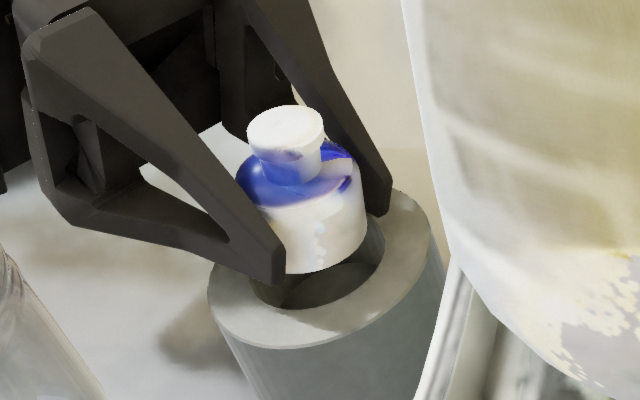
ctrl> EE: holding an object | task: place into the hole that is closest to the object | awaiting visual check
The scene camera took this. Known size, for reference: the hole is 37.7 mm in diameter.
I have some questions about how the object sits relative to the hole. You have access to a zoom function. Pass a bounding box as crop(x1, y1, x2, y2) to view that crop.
crop(150, 50, 480, 380)
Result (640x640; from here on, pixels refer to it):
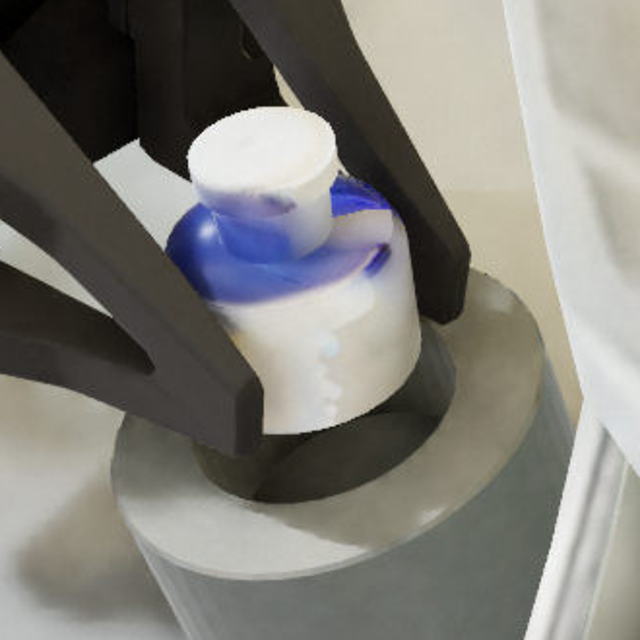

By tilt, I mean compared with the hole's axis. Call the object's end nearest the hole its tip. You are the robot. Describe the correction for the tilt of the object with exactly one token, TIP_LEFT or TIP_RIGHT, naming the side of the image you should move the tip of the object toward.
TIP_RIGHT

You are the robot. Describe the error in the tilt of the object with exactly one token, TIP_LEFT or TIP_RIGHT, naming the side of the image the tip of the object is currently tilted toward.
TIP_LEFT
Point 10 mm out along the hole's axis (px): (299, 349)
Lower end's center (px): (300, 351)
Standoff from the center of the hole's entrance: 9 mm
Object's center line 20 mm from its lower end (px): (274, 232)
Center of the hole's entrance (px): (322, 402)
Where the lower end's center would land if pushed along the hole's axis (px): (322, 401)
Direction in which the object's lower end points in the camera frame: [0.15, 0.77, 0.61]
